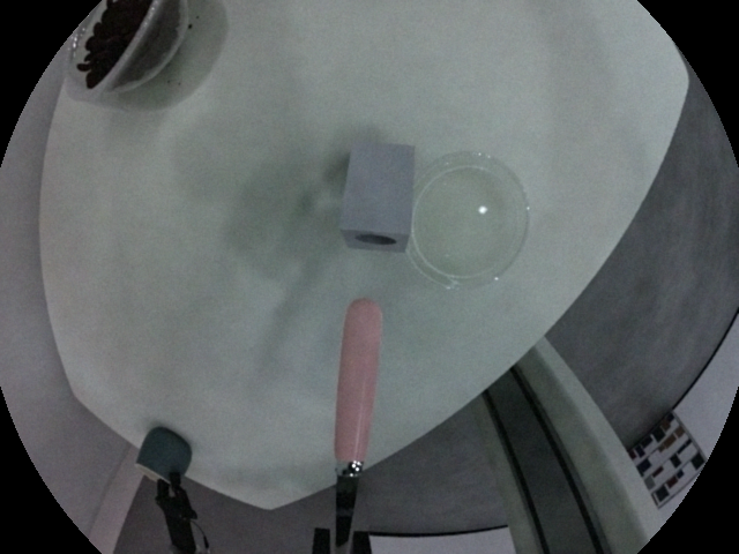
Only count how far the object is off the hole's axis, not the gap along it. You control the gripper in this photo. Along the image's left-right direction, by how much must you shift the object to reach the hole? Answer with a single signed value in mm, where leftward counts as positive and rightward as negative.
-2 mm
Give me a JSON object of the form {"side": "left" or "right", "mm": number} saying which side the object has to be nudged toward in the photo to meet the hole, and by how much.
{"side": "right", "mm": 2}
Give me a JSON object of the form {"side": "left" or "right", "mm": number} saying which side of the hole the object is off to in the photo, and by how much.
{"side": "left", "mm": 2}
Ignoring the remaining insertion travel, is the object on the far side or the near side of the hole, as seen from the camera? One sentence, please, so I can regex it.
It is on the far side.
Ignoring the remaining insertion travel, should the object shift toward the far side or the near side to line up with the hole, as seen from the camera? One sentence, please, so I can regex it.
It should shift toward the near side.
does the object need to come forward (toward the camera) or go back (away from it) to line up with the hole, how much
forward, 6 mm
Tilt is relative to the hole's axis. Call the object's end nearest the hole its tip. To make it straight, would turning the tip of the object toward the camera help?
Yes
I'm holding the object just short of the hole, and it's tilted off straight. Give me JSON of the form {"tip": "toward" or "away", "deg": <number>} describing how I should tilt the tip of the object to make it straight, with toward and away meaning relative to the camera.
{"tip": "toward", "deg": 12}
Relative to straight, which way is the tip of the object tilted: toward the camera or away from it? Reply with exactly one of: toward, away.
away
